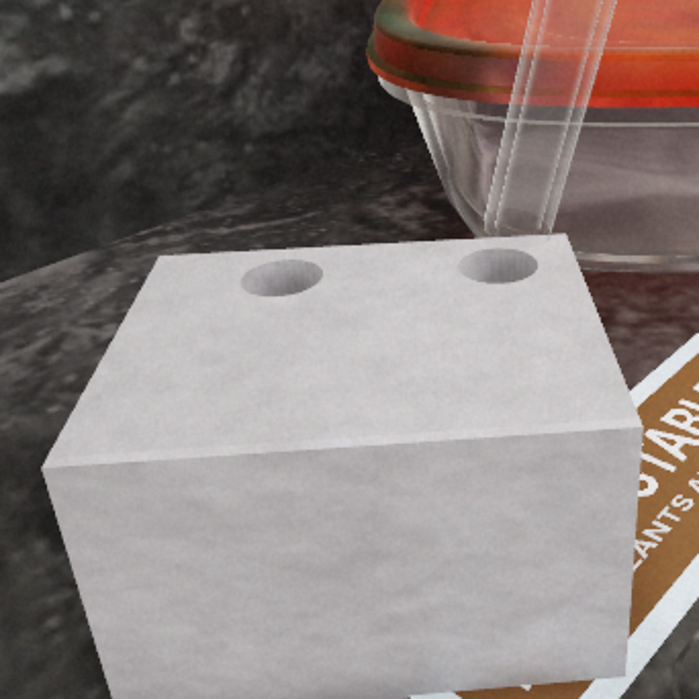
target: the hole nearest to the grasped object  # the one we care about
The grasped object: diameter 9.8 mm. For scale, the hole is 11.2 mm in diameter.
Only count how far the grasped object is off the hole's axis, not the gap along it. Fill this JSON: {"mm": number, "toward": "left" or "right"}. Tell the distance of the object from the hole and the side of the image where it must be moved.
{"mm": 3, "toward": "left"}
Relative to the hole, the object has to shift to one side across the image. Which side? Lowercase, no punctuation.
left
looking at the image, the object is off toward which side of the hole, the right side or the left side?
the right side
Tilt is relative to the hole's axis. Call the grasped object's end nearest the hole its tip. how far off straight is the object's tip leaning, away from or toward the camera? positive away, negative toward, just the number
+11.9°
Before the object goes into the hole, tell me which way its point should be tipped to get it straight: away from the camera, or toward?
Toward
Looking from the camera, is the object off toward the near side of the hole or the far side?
Far side
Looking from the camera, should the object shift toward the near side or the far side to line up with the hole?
Near side
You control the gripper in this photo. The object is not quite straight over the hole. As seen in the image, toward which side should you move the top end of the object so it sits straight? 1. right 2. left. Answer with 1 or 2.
2
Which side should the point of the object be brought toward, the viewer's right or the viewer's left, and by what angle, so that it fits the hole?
The viewer's right, 11.8°
